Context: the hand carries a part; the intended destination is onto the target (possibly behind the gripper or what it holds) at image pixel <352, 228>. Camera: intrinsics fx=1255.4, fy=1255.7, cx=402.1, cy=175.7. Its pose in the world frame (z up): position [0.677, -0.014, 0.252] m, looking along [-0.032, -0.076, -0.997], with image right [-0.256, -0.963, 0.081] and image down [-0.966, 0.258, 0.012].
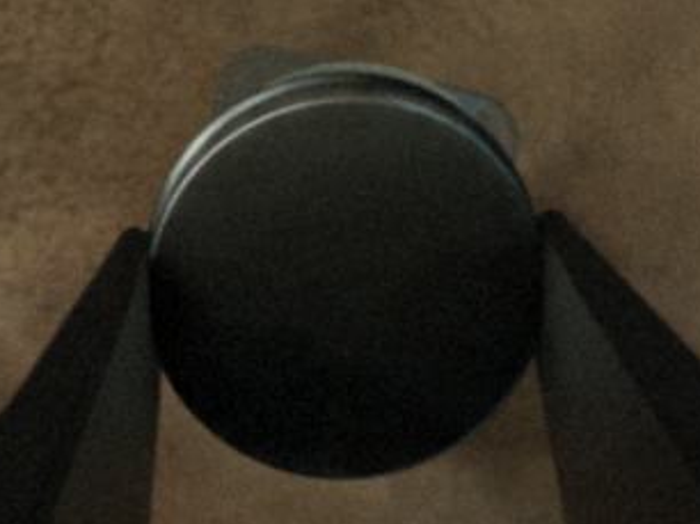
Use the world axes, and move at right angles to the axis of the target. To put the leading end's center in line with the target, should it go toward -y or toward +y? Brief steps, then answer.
Move to the right ≈ 1.1 mm, along [-0.26, -0.97, 0.00]
Move toward the bottom of the picture ≈ -3.9 mm, along [-0.97, 0.26, 0.00]
y: 1.1 × -0.97 + -3.9 × 0.26 = -2.1 mm
Answer: -y
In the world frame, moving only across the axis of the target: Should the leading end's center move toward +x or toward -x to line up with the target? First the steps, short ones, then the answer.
Move to the right ≈ 1.1 mm, along [-0.26, -0.97, 0.00]
Move toward the bottom of the picture ≈ -3.9 mm, along [-0.97, 0.26, 0.00]
x: 1.1 × -0.26 + -3.9 × -0.97 = 3.5 mm
Answer: +x
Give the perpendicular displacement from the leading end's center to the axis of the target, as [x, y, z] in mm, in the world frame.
[3.5, -2.1, 0.0]
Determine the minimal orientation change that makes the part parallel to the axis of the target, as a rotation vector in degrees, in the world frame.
[3, 11, 0]
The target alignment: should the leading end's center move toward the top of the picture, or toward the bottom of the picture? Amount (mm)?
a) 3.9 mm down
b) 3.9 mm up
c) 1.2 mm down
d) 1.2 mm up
b
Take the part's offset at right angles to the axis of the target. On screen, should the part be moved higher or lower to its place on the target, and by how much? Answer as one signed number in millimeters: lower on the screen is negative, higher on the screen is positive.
+3.9 mm
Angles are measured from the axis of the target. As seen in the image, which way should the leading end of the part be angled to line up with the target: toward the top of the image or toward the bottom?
bottom
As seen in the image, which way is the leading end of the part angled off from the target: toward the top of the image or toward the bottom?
top
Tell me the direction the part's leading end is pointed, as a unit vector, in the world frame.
[0.20, -0.05, -0.98]
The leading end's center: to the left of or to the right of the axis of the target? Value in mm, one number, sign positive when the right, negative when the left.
-1.1
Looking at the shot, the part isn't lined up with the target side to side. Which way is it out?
Left
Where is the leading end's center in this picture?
[345, 266]
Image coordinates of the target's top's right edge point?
[520, 228]
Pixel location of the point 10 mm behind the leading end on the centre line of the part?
[348, 294]
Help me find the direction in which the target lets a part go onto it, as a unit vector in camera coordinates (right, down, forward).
[-0.08, -0.01, 1.00]
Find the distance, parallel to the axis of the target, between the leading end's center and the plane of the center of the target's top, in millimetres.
Unclear when looking along the axis: roughly 0 to 11 mm. A look from the side would settle it.
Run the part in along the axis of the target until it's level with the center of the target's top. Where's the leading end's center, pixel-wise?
[343, 263]
